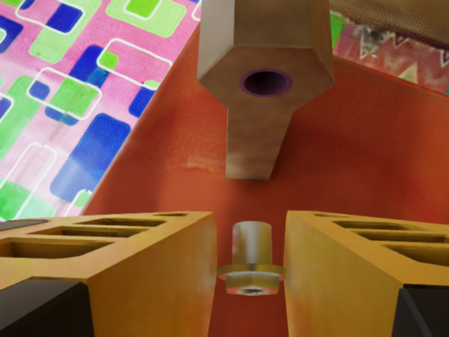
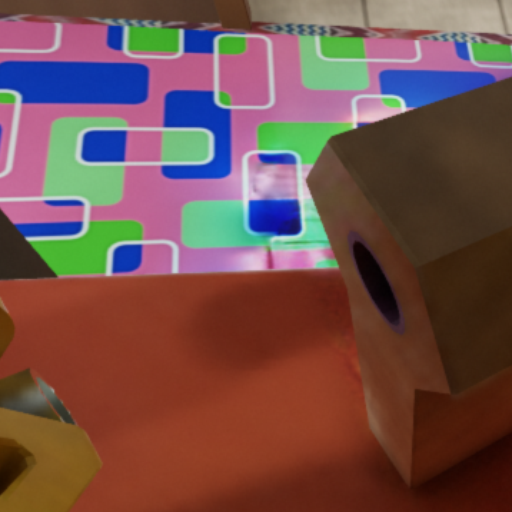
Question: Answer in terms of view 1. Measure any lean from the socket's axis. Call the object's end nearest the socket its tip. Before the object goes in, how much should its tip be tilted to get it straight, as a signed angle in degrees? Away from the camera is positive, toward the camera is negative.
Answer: -2°
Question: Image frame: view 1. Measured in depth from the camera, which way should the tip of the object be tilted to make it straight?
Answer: Toward the camera
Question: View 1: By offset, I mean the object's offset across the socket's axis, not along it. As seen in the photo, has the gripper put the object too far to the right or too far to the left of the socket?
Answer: It has put it too far to the left.
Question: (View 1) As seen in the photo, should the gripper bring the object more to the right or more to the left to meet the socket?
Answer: It should bring it more to the right.
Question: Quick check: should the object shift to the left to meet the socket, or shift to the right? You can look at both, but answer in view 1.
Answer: It should shift to the right.
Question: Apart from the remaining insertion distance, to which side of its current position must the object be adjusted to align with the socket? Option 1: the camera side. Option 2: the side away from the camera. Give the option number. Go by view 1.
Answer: 1
